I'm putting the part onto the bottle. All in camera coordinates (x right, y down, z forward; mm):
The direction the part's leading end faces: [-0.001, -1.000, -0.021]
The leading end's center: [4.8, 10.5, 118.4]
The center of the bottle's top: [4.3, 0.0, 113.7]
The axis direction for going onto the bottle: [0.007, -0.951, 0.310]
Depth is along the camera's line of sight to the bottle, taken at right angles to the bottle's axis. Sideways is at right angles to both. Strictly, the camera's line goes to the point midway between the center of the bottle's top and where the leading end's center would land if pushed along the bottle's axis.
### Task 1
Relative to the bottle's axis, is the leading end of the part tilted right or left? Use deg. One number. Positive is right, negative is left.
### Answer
0

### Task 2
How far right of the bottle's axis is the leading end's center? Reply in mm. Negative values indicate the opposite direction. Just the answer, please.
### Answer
0

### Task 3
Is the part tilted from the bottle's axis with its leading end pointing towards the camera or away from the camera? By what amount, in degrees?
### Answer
towards, 19°

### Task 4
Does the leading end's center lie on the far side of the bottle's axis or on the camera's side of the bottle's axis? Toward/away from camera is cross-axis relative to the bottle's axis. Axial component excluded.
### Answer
far side
